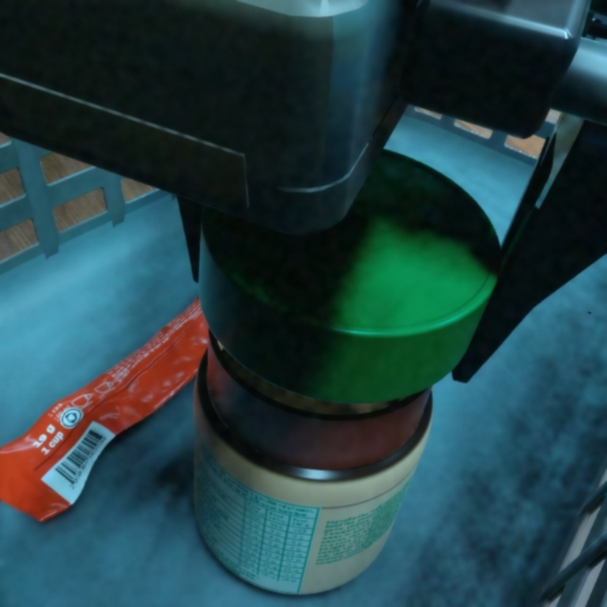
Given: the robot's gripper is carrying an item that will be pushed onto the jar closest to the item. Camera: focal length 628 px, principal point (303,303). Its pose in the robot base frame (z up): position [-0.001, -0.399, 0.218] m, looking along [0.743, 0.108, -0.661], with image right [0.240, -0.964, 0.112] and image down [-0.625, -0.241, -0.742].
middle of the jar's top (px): (326,326)
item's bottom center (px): (337,289)
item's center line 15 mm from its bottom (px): (348,242)
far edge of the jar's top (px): (340,257)
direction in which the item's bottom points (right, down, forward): [-0.12, 0.69, 0.71]
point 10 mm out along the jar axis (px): (332,296)
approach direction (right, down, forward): [-0.11, 0.74, 0.66]
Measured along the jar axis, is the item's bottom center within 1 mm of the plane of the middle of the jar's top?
no
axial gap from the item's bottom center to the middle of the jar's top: 12 mm
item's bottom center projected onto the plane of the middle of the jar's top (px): (330,326)
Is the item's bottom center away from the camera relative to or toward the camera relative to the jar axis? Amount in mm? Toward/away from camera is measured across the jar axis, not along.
0 mm
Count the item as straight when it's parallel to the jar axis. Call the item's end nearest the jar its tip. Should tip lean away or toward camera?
toward
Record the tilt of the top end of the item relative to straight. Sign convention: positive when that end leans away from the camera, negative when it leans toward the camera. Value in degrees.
-4°
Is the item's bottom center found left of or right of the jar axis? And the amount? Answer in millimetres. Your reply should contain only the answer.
1 mm right
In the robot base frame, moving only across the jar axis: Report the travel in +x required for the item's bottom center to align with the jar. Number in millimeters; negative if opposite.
0
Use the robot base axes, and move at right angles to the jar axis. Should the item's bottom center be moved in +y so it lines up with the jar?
yes
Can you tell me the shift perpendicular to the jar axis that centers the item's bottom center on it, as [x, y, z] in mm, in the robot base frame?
[-0.3, 0.9, 0.0]
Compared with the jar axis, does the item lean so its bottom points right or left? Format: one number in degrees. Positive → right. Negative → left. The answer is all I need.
-1
